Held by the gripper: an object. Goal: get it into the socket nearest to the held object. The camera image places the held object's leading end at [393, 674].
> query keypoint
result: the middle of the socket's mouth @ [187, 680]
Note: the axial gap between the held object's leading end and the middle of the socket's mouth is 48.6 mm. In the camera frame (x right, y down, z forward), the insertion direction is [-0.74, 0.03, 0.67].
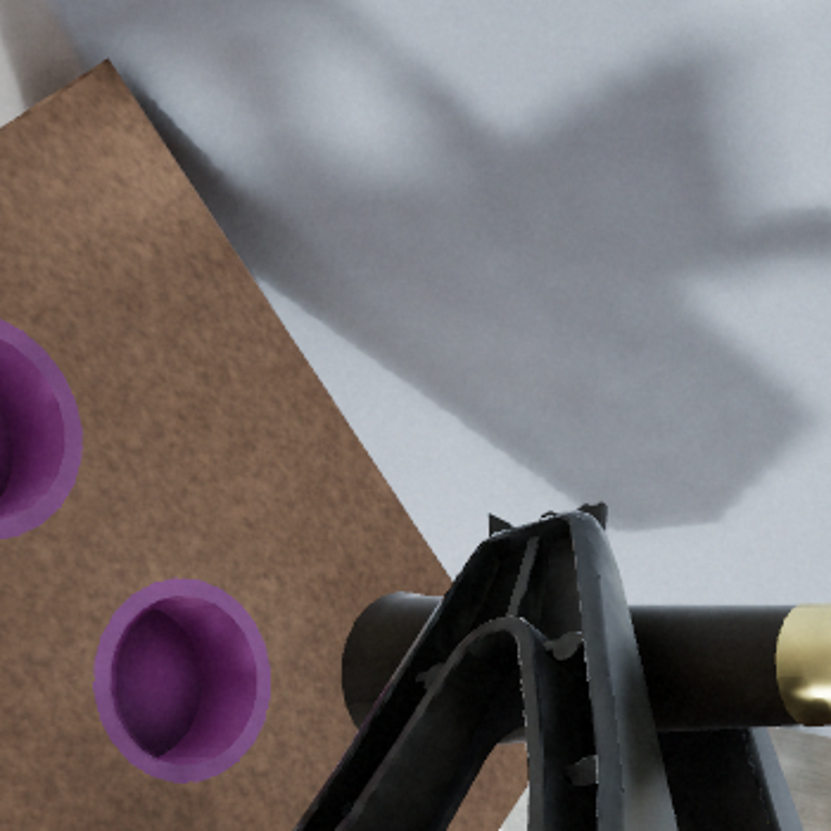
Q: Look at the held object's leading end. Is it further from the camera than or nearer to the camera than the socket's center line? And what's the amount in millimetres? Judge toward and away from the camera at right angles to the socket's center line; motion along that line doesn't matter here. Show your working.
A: Leading end at [393, 674], socket at [187, 680]
Gap along the axis ≈ 48.6 mm
Pushed straight in, it lands at [159, 684]
Its miss has a component of 27.7 px nearer to the camera
Scale that way ≈ 6.22 px/mm
Offset = 27.7 / 6.22 = 4.5 mm
Answer: Nearer, 4.5 mm
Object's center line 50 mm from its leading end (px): [767, 665]
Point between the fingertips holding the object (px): [608, 588]
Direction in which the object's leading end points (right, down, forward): [-0.73, 0.02, 0.68]
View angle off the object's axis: 41°
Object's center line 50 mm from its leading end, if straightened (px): [771, 659]
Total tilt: 1°
